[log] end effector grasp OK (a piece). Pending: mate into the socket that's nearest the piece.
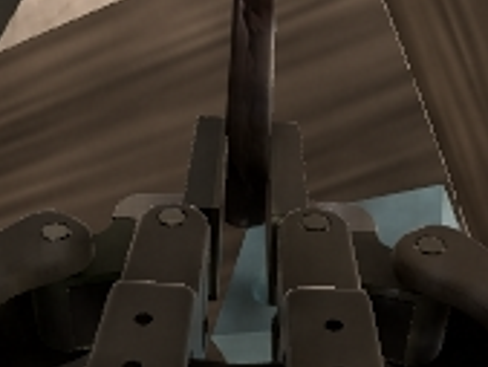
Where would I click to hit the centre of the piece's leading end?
(243, 214)
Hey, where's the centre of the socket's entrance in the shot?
(280, 279)
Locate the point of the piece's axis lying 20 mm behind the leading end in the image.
(247, 140)
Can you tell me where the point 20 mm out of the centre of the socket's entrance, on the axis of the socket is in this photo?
(247, 221)
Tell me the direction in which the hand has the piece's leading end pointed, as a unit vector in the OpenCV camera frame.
[-0.03, 0.91, 0.41]
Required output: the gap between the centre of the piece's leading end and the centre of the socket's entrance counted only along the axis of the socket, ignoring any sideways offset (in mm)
22.1 mm
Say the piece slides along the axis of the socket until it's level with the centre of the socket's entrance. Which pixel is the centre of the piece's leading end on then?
(280, 279)
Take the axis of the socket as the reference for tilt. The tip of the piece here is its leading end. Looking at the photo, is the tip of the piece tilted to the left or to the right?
To the left.
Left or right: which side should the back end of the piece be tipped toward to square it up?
Left
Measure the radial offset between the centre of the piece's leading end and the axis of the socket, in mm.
0.1 mm
